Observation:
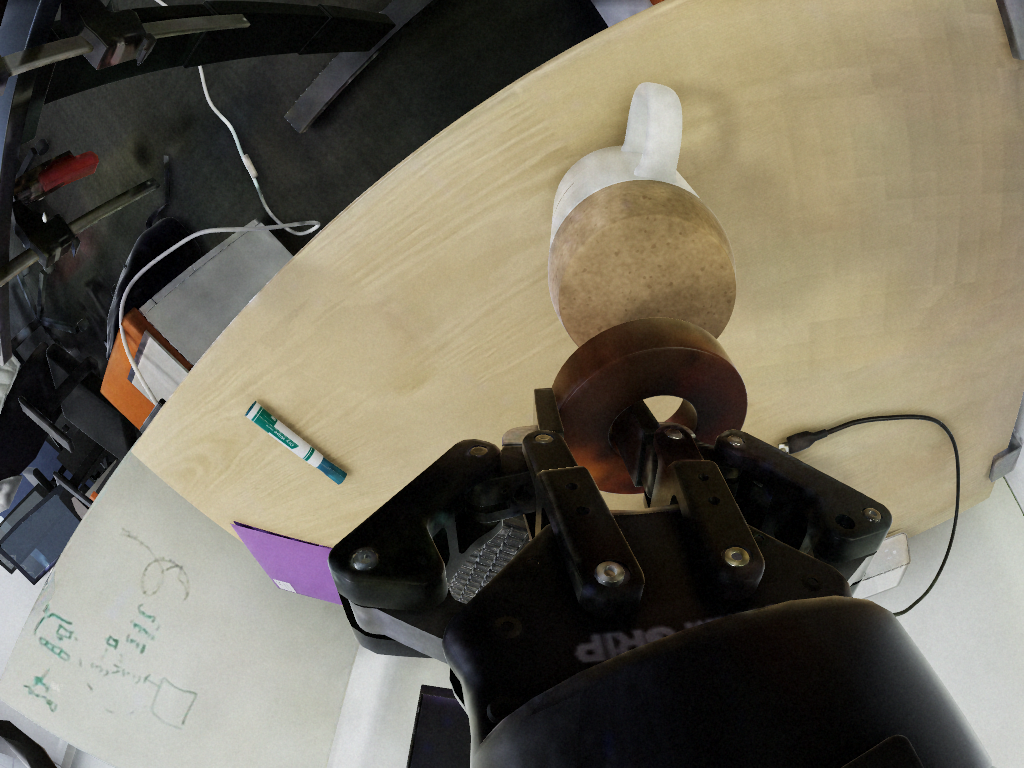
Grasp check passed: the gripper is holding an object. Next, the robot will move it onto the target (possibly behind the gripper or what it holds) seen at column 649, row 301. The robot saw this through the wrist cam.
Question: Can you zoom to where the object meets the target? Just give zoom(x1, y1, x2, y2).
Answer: zoom(460, 150, 840, 530)
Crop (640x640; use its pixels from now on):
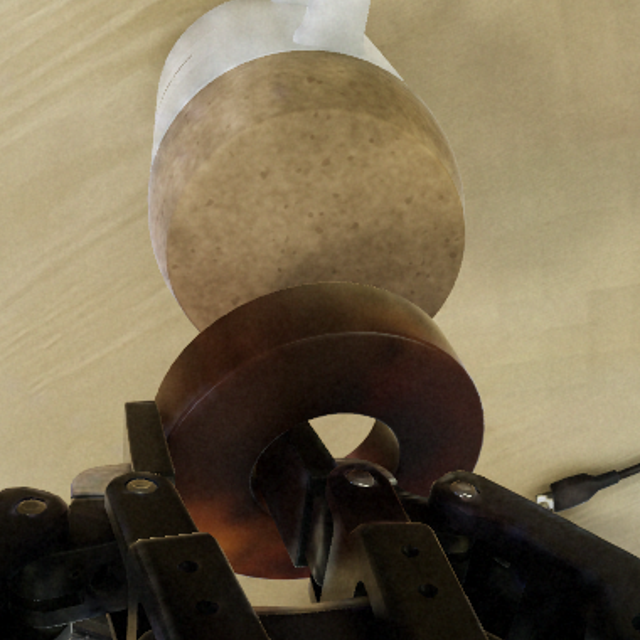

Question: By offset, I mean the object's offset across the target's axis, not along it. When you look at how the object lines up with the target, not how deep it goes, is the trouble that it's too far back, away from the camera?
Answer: Yes

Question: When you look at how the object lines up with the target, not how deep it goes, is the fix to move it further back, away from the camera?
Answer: No

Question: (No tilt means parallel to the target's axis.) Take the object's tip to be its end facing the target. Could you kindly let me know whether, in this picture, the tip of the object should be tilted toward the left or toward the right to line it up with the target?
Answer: The tip should be tilted toward the right.

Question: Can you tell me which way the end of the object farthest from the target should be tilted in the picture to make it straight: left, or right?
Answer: Left

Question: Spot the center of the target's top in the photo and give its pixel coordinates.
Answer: (318,254)

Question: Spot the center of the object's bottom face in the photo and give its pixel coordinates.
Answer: (307,418)

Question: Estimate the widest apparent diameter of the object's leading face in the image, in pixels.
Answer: 316 px

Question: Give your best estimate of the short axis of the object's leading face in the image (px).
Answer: 233 px

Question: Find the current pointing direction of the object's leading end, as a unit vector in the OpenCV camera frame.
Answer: [-0.01, -0.63, 0.78]

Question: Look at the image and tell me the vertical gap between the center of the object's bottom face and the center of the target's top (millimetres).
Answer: 28.1 mm

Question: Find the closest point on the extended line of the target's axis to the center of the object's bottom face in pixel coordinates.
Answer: (335,319)

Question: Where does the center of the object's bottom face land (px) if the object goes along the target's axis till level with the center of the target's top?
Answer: (296,347)

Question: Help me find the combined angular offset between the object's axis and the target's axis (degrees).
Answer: 8 degrees
